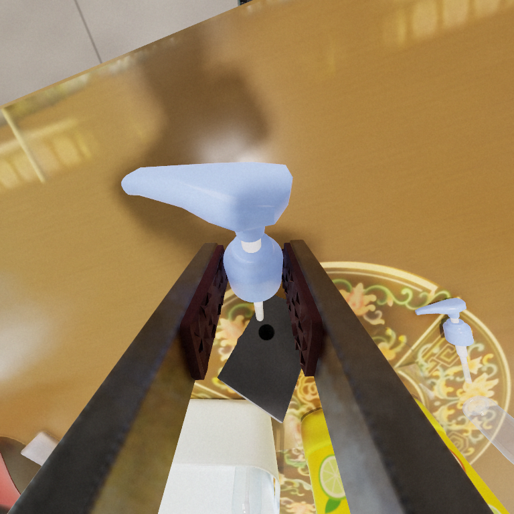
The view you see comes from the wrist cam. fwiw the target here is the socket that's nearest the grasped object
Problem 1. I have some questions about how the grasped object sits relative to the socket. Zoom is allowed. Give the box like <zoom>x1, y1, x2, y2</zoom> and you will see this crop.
<zoom>210, 260, 310, 360</zoom>
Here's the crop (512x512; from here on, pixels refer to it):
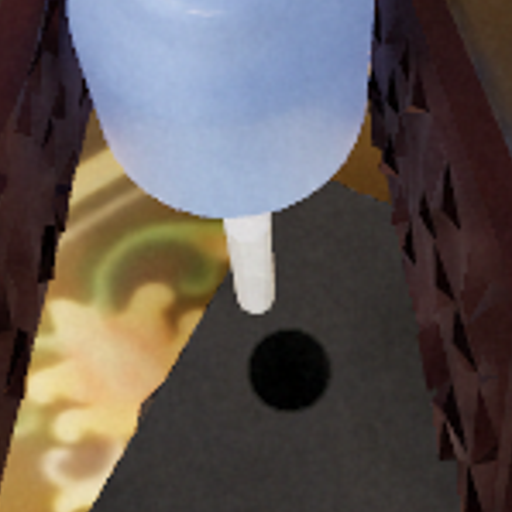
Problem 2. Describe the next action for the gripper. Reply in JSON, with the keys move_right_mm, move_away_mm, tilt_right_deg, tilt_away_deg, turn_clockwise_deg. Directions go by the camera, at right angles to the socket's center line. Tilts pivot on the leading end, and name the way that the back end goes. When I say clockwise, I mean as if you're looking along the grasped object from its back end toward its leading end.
{"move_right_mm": 3.5, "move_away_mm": 0.3, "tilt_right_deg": 0, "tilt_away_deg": 9, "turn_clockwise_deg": 0}
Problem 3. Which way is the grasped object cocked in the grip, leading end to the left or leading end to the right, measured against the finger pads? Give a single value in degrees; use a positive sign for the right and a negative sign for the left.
1
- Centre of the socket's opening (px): [289, 369]
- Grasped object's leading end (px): [255, 294]
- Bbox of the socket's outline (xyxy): [249, 330, 328, 410]
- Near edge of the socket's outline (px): [293, 410]
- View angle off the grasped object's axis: 15°
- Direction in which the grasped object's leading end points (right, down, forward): [0.04, 0.54, 0.84]
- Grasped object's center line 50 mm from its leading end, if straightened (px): [225, 55]
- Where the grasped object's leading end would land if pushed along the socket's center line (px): [266, 373]
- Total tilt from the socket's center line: 9°
